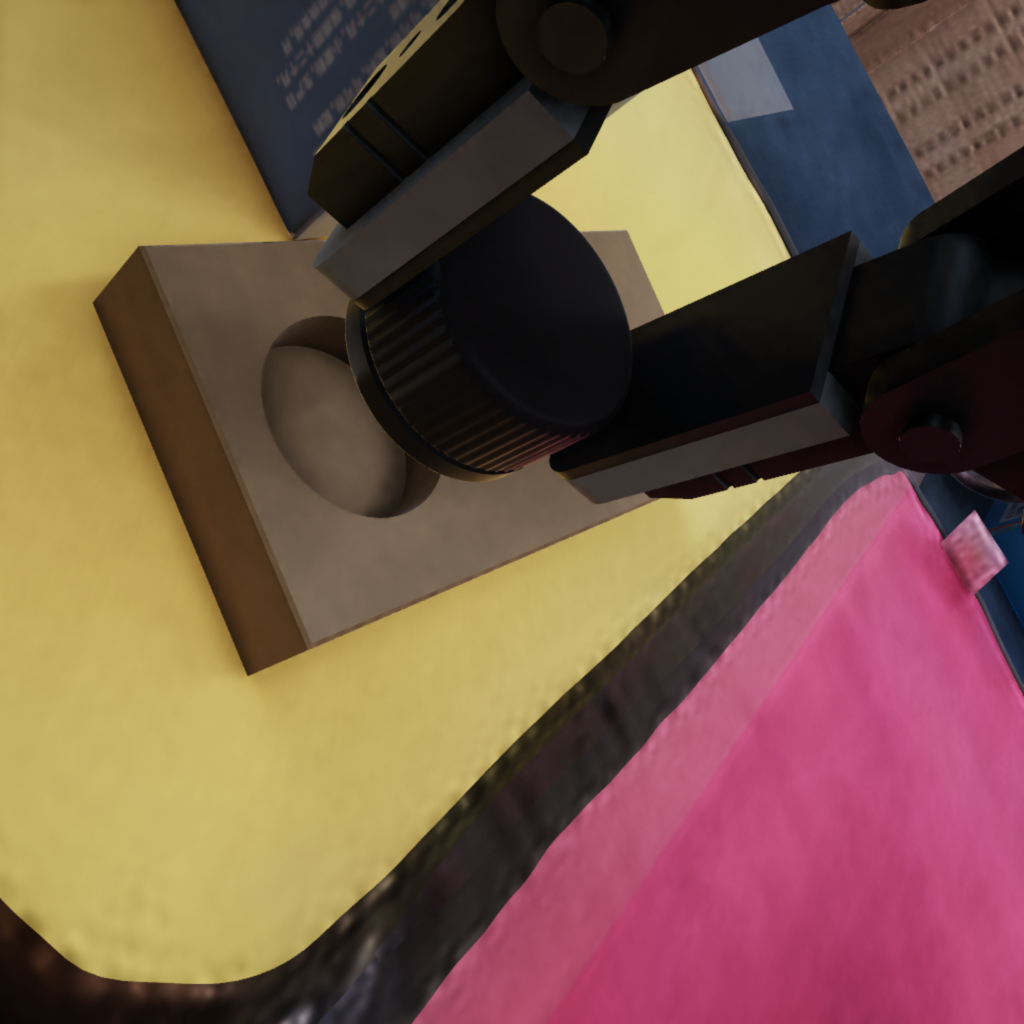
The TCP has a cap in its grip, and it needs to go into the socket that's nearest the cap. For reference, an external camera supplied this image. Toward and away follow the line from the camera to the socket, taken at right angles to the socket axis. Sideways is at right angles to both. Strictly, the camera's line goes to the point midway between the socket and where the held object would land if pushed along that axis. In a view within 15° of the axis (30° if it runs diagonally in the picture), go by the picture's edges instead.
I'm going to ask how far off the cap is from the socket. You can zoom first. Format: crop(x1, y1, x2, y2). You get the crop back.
crop(0, 80, 590, 670)
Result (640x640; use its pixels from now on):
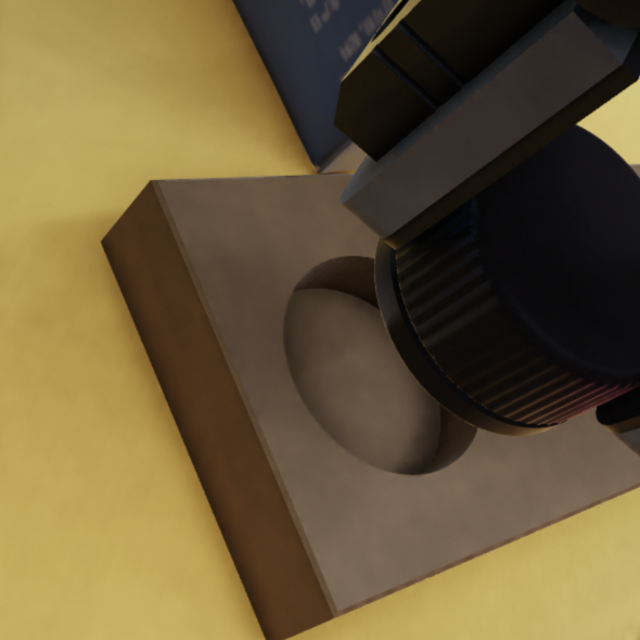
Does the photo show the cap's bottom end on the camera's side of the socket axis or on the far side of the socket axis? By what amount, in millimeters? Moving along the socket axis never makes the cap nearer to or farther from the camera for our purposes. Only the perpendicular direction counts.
camera's side, 9.9 mm
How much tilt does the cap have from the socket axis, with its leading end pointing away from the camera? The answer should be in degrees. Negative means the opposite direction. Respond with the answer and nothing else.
+3.2
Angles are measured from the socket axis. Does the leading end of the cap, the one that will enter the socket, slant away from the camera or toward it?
away
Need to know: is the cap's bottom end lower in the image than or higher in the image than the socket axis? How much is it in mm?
lower, 1.4 mm
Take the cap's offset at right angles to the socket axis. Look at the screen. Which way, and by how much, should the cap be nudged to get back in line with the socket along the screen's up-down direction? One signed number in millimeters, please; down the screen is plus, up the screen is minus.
-1.4 mm
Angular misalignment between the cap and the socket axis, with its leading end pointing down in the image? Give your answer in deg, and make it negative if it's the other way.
-1.4
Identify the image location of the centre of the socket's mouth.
x=389, y=363
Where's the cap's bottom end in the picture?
x=488, y=309
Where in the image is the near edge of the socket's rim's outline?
x=312, y=416
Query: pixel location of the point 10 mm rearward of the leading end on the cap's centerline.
x=545, y=273
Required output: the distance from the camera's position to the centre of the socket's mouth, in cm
14.8 cm
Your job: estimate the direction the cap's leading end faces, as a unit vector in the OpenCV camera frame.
[-0.65, 0.28, 0.70]
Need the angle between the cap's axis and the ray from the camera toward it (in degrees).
46.1°
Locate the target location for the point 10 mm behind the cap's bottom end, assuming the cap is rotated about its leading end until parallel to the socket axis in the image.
x=547, y=269
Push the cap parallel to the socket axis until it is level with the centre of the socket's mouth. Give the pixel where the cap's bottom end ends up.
x=350, y=403
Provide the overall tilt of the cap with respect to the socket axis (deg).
3.5°
